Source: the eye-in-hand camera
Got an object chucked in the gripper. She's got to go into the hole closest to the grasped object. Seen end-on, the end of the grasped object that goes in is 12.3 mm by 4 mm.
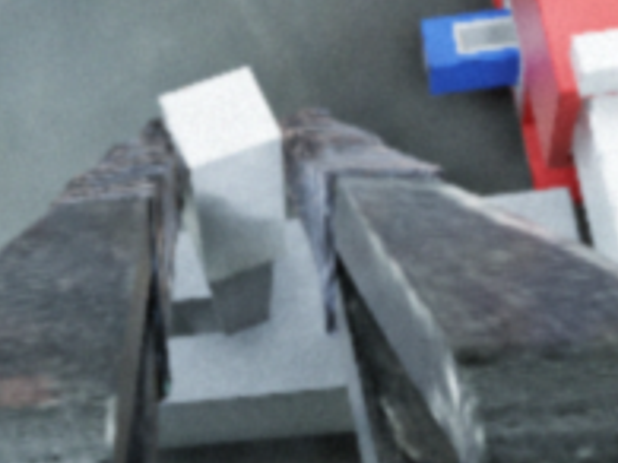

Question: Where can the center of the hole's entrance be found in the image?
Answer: (202, 315)

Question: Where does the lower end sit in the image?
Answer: (244, 319)

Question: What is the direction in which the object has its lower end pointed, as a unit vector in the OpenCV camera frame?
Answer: [0.08, 0.64, 0.77]

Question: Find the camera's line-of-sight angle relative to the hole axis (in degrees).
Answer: 19

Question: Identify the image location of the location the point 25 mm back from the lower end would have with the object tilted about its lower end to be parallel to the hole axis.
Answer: (217, 279)

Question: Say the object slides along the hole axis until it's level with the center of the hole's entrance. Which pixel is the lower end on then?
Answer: (246, 322)

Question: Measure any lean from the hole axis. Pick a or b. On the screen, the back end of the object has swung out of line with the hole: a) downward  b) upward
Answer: b

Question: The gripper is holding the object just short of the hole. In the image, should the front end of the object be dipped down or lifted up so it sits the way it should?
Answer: up

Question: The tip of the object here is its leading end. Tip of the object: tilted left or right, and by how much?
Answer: Left by 7°

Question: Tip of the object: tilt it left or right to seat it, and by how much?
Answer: Right by 7°

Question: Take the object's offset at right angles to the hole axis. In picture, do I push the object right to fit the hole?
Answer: No

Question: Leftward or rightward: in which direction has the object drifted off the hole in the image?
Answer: Rightward

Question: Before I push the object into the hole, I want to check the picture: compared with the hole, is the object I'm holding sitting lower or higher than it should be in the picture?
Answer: lower

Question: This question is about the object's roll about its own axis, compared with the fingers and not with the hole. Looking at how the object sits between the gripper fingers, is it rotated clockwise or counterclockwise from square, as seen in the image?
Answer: Counterclockwise

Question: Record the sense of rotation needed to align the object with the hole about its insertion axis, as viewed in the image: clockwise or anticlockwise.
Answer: clockwise

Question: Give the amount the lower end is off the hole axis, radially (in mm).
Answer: 8
